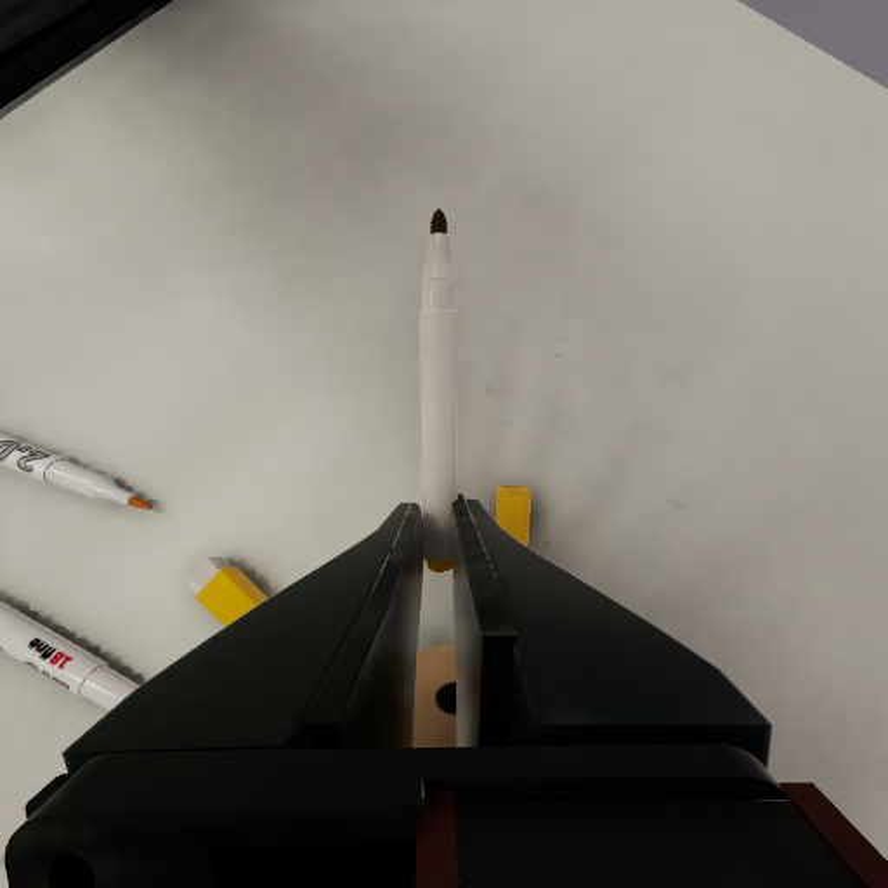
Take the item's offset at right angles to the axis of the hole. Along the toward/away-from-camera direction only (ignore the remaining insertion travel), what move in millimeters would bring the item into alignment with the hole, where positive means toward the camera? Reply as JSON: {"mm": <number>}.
{"mm": 8.2}
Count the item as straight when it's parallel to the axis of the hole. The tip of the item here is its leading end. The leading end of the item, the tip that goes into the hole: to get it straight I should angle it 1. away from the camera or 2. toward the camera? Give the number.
2
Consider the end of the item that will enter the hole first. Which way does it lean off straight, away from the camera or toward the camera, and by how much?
Away from the camera, 2°
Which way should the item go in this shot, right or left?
It should go right.
